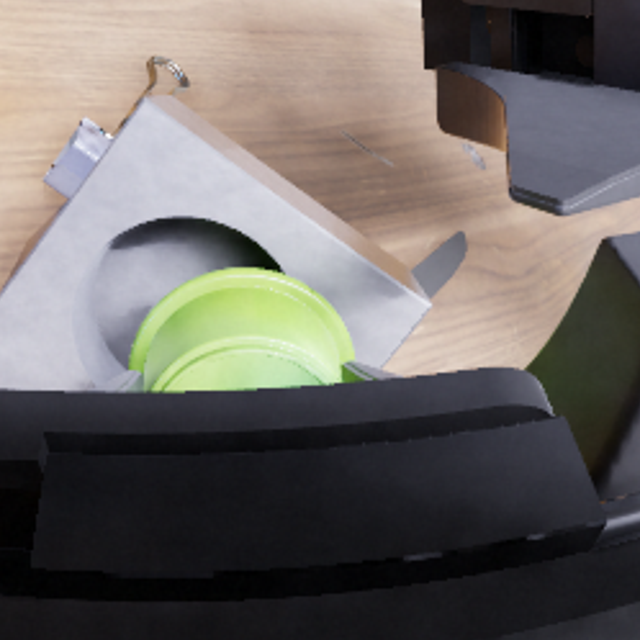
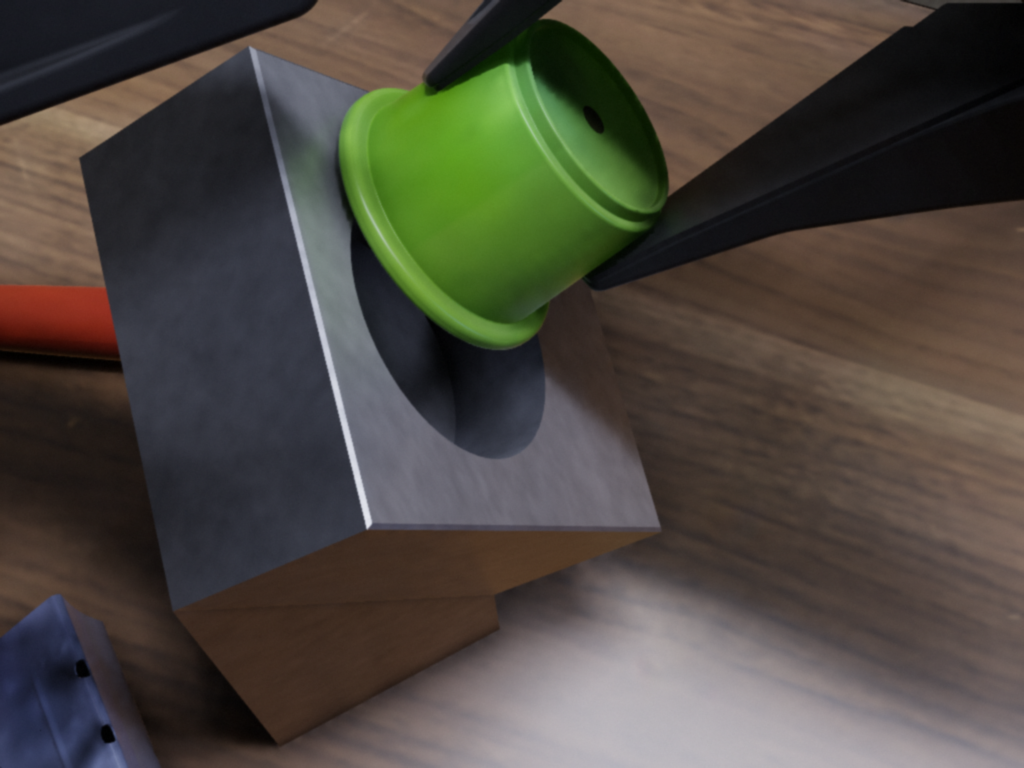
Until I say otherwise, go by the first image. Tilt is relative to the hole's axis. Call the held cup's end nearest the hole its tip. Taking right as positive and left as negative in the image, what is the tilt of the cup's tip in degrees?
-5.1°

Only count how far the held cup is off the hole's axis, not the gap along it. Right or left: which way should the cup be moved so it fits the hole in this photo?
left

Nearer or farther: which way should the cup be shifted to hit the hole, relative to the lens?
Nearer

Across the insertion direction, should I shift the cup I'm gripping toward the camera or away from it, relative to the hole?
I should shift it toward the camera.

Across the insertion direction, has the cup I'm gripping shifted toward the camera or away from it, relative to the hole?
It has shifted away from the camera.
